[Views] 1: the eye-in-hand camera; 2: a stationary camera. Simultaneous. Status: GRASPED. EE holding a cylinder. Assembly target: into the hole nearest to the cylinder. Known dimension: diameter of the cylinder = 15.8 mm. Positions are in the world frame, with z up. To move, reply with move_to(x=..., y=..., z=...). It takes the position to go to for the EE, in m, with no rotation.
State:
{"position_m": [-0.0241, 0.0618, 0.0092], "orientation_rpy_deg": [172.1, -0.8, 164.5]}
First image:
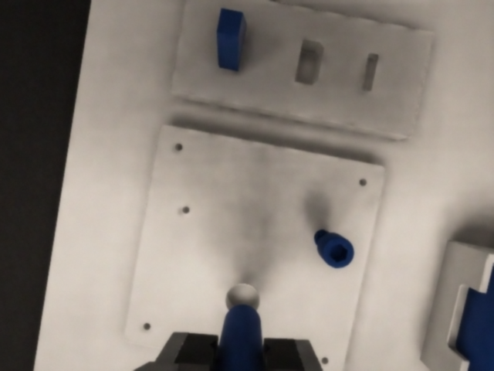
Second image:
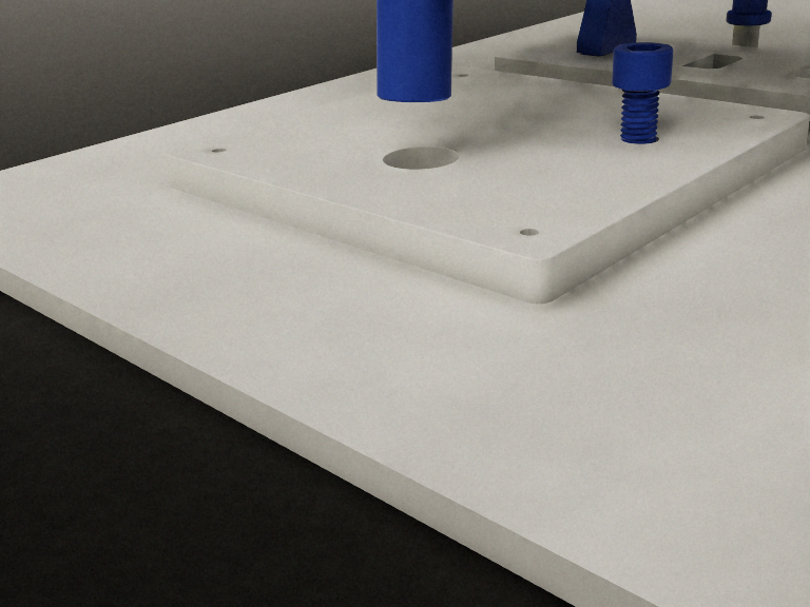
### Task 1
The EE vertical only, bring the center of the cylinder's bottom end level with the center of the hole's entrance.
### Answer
move_to(x=-0.0241, y=0.0618, z=-0.0046)
